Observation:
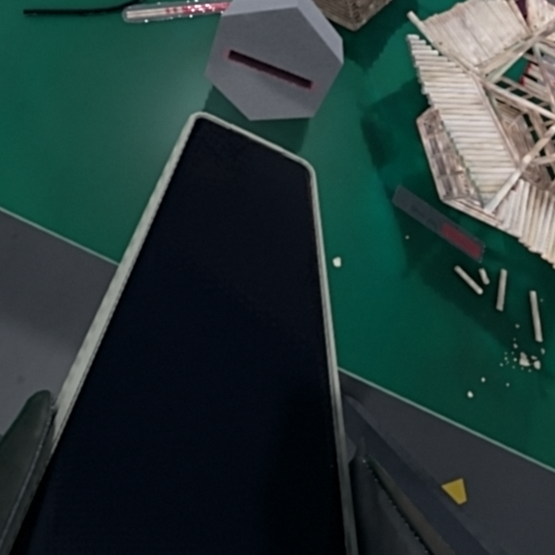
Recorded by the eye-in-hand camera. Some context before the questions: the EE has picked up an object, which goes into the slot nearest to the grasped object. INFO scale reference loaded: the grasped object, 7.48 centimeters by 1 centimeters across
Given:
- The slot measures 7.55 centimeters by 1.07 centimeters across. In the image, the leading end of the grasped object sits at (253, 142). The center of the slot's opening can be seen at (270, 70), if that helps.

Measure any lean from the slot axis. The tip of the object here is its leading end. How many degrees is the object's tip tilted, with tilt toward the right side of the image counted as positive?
-5°

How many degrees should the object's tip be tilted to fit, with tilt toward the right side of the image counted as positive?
5°

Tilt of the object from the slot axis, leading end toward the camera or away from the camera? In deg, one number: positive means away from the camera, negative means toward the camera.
+7

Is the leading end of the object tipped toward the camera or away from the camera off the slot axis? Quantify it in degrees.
Away, 7 degrees

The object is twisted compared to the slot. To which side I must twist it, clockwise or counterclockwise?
Counterclockwise

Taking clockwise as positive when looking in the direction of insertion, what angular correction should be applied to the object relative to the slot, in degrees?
-10°

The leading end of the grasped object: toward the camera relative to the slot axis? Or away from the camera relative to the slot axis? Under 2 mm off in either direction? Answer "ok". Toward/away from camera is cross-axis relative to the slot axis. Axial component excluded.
Toward

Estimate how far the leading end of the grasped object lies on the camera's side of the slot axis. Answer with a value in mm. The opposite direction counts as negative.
+17

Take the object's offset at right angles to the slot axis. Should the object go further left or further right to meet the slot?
left

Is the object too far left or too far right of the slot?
right
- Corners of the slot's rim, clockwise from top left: (229, 48), (314, 81), (309, 91), (226, 59)
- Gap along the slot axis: 103 mm
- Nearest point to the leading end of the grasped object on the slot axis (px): (242, 160)
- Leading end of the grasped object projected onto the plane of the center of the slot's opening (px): (279, 54)
